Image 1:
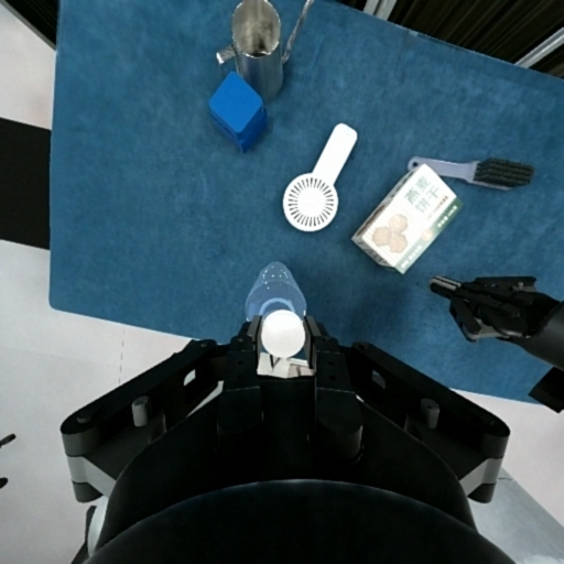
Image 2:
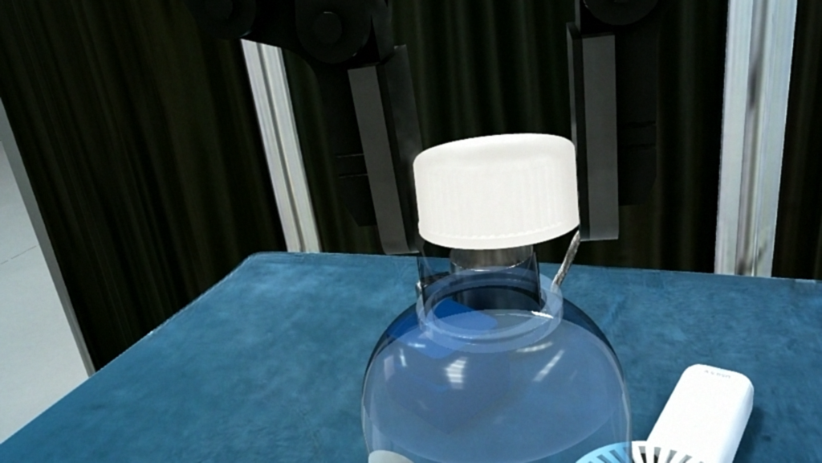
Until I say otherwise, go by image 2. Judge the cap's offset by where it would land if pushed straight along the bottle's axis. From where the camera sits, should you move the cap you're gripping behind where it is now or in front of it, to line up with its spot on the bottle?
Behind
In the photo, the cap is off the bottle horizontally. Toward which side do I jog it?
The left side
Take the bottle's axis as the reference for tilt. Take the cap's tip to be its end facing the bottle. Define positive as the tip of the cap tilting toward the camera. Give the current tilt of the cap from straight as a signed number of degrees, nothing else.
6
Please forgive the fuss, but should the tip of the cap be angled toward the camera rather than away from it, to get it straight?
No
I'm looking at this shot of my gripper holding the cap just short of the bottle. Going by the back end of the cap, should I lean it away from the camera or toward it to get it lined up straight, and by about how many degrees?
Toward the camera, 6°
